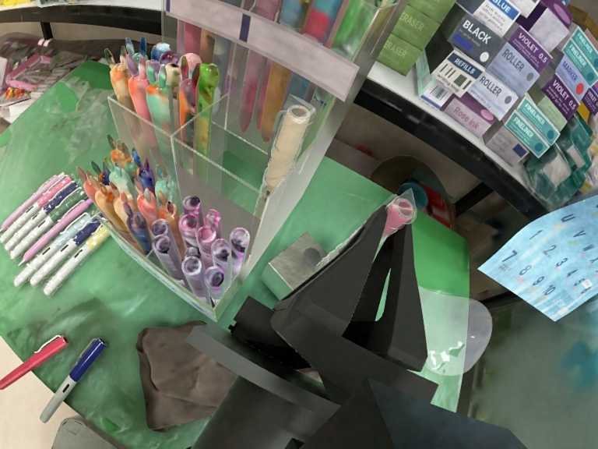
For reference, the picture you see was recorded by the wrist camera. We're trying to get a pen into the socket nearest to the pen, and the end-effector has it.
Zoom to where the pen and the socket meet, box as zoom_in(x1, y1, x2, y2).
zoom_in(280, 230, 380, 330)
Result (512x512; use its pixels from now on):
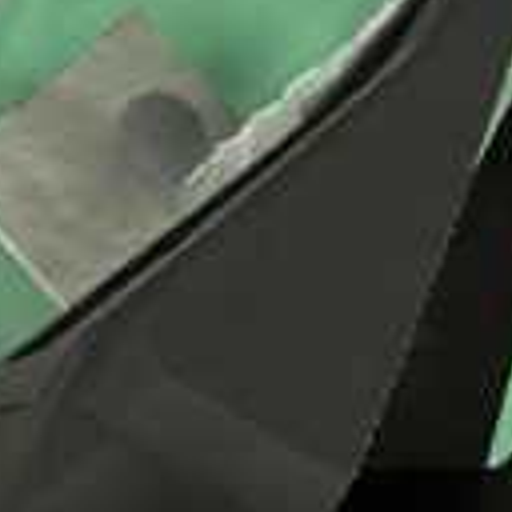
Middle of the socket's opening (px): (162, 134)
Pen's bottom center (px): (218, 204)
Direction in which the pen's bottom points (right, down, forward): [-0.22, 0.37, 0.90]
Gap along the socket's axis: 1.6 mm
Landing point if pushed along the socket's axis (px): (215, 206)
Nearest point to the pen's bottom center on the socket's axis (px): (165, 131)

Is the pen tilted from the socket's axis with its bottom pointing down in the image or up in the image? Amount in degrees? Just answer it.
Up, 4°

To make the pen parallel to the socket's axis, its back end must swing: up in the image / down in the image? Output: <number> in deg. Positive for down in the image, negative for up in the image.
-4

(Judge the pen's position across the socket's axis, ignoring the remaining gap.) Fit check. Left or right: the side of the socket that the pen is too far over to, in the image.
Right

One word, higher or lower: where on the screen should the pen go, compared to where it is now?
higher

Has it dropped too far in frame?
Yes

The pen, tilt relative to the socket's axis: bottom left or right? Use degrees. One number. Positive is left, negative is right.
-3
